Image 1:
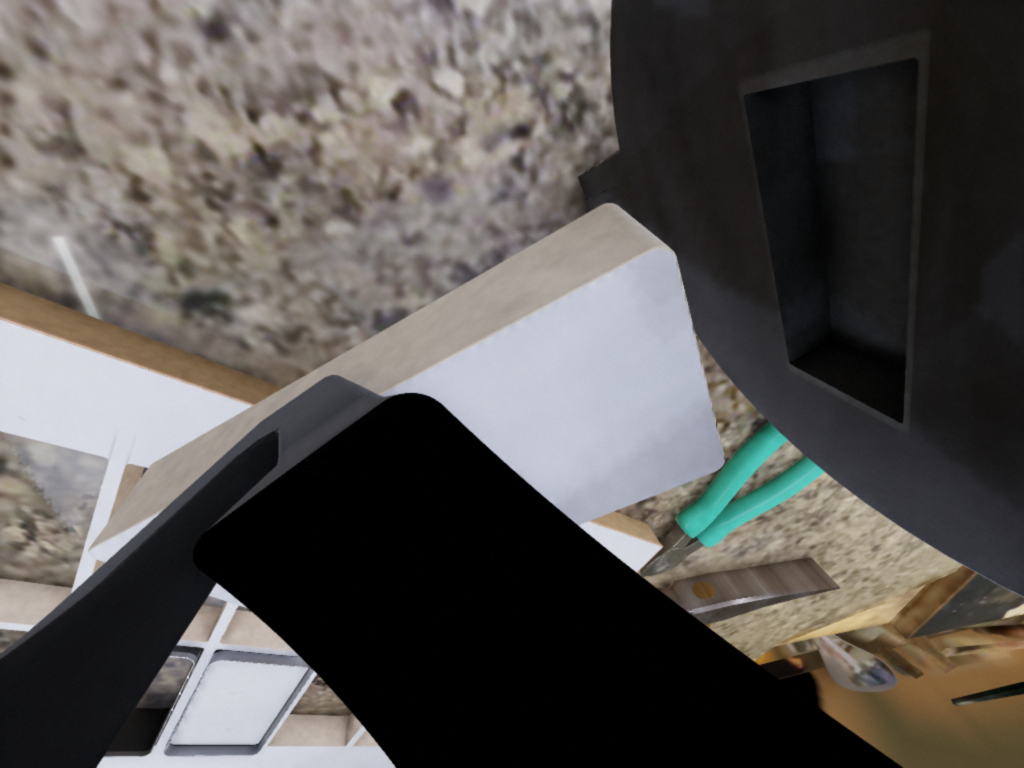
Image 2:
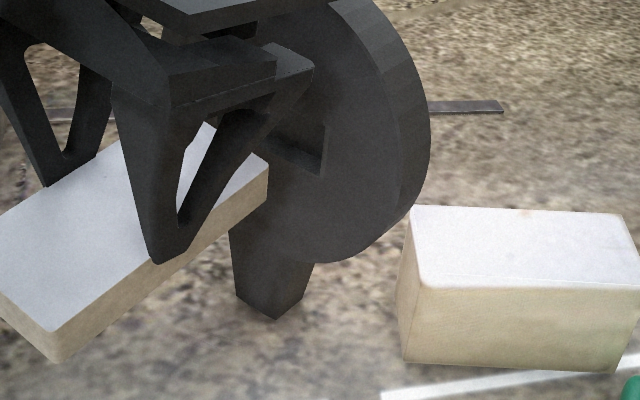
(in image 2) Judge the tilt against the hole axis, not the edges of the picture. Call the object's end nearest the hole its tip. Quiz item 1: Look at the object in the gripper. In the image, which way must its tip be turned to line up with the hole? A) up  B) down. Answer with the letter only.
B
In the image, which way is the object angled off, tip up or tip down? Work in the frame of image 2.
Tip up
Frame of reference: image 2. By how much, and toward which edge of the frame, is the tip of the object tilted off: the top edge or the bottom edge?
5° toward the top edge
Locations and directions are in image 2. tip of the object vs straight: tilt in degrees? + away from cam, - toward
-7°
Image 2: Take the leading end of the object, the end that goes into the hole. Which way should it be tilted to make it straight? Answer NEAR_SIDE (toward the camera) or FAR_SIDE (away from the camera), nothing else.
FAR_SIDE
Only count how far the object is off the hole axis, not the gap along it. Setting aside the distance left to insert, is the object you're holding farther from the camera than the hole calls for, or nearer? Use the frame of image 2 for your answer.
Farther
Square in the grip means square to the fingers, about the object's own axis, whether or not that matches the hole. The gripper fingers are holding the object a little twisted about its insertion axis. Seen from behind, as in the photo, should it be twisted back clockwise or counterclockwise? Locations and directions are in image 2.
Counterclockwise
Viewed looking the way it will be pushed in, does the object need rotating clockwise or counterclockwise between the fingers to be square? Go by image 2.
counterclockwise
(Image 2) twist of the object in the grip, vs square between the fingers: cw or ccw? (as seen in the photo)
cw
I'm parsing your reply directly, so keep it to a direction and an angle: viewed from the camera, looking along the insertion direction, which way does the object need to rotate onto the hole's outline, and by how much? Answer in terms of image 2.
counterclockwise 7°
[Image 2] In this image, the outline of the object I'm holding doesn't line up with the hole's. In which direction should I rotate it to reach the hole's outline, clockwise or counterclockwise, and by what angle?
Counterclockwise, 7°.
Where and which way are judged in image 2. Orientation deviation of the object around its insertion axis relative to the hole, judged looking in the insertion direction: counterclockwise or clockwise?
clockwise
